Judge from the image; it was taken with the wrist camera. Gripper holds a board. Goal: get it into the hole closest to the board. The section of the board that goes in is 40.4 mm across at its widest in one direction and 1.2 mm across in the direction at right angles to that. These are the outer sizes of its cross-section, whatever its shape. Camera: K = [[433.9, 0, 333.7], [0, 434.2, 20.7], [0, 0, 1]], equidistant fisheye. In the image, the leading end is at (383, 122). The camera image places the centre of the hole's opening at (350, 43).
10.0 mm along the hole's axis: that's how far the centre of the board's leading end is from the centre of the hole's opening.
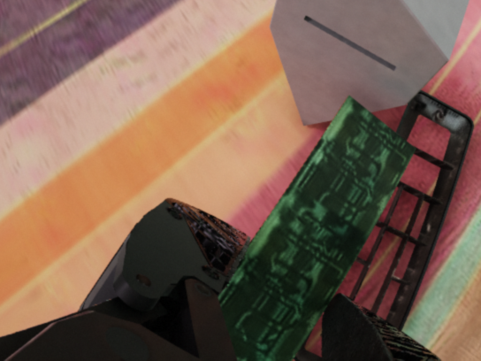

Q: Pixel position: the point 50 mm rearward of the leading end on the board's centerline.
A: (325, 219)
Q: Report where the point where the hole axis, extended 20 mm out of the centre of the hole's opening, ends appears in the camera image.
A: (329, 80)
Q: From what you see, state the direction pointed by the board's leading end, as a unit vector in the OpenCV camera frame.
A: [0.50, -0.67, 0.56]
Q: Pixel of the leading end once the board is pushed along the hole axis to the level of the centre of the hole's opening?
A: (391, 105)
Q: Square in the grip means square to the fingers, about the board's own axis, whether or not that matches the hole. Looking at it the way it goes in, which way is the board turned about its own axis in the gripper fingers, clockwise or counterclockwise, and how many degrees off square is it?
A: 9° clockwise
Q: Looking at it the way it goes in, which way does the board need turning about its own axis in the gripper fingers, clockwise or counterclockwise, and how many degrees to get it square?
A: 9° counterclockwise
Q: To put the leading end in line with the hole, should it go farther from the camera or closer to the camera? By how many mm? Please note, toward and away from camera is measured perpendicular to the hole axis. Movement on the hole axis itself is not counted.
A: Closer, 28.4 mm
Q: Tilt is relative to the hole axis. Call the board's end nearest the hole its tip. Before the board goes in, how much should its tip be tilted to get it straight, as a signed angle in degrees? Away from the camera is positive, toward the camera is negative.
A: +3°
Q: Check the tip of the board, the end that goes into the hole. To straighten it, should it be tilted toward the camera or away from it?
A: Away from it
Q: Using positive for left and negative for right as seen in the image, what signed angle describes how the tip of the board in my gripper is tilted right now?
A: -4°
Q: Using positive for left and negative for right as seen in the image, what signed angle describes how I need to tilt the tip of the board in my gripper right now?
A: 4°
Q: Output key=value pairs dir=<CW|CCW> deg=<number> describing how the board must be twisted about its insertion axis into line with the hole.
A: dir=CCW deg=13
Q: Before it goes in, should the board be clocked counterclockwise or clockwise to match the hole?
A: counterclockwise
